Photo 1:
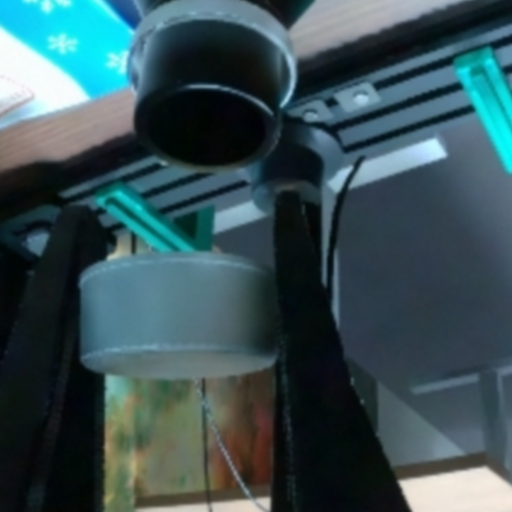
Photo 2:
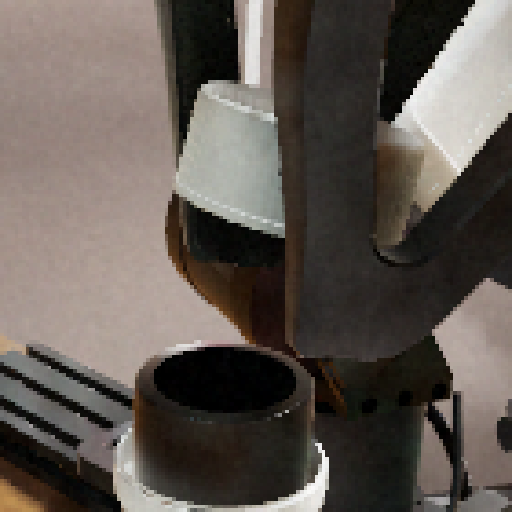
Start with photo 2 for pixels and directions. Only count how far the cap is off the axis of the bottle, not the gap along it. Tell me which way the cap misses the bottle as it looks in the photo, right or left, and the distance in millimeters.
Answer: Right, 7.2 millimeters
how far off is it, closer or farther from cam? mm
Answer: closer, 1.0 mm
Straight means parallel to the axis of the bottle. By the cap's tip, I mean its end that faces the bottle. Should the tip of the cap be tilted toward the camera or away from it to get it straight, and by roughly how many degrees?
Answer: Away from the camera, 9°
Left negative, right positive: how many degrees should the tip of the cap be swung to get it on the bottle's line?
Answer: 12°
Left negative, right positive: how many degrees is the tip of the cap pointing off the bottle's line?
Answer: -12°
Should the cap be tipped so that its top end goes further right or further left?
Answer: left
